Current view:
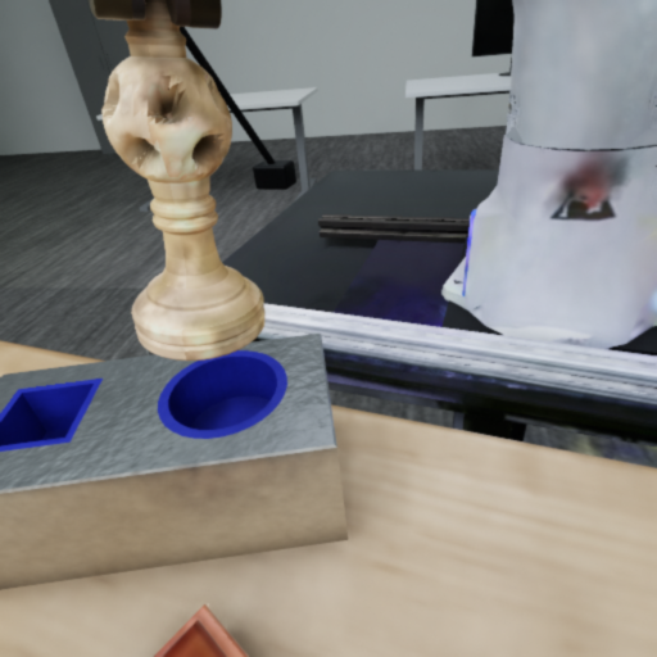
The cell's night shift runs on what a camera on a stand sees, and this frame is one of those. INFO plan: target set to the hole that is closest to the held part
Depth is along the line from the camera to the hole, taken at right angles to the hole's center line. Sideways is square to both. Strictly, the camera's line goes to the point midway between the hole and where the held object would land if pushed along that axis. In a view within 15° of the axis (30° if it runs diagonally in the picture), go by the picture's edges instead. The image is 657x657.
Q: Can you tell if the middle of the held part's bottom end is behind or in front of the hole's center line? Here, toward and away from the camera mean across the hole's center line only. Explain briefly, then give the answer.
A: Bottom at (203, 326), hole at (223, 389)
Gap along the axis ≈ 23.9 mm
Pushed straight in, it lands at (226, 402)
Its miss has a component of 13.1 px toward the viewer
Scale that way ≈ 2.4 px/mm
Offset = 13.1 / 2.4 = 5.5 mm
Answer: In front
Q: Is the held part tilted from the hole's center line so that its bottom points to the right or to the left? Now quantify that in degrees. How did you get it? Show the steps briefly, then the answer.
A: Bottom at (203, 326)
50 mm back along its center line: (165, 76)
If it were straight, that would be at (128, 78)
The difference has a component of 36.0 px to the right
At about 6.18 px/mm, that's 36.0 / 6.18 = 5.8 mm
Its upper end leans asin(5.8 / 50) = 7° that way, so its bottom points to the left
Answer: Left, 7°
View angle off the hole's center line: 51°
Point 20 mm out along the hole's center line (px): (205, 328)
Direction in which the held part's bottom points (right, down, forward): [-0.02, 0.84, 0.54]
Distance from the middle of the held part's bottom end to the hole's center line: 5.5 mm
